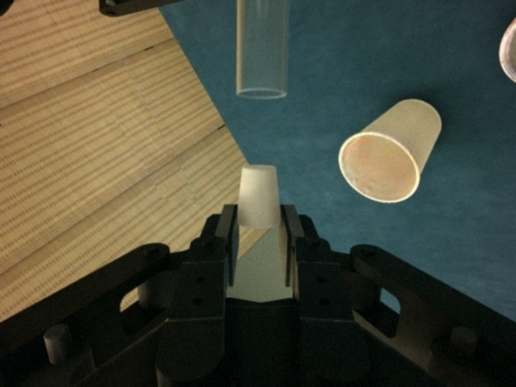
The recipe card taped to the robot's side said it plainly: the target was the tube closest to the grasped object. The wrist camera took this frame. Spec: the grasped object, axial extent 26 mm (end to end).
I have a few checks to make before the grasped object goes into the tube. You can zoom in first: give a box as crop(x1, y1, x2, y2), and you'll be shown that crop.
crop(180, 60, 370, 250)
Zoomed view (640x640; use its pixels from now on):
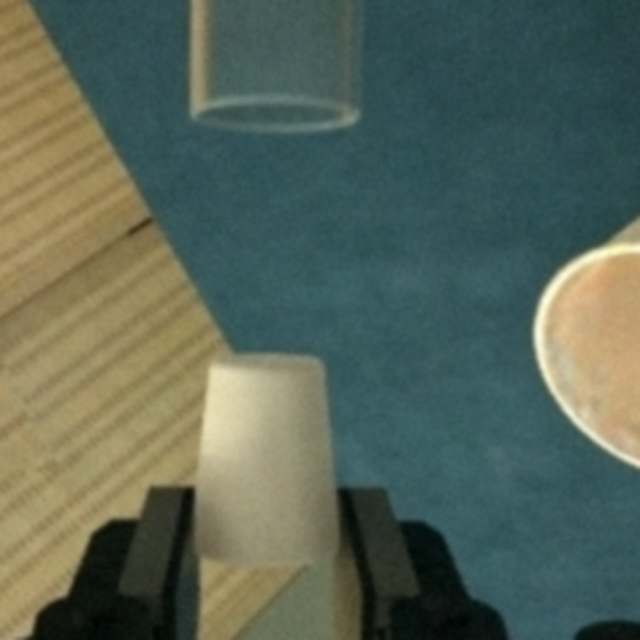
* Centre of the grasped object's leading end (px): [267, 359]
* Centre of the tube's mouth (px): [275, 119]
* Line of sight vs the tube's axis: 80 degrees
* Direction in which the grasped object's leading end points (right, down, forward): [0.01, -0.98, -0.19]
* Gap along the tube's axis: 2.98 cm
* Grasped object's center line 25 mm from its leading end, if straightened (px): [264, 542]
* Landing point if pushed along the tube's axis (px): [270, 130]

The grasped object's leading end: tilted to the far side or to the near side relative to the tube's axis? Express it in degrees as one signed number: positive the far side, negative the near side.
-4

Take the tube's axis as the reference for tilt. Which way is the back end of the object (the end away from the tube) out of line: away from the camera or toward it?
Away from the camera

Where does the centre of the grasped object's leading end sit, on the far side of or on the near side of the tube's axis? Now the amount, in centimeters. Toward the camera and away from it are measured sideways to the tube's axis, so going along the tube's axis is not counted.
Far side, 0.82 cm
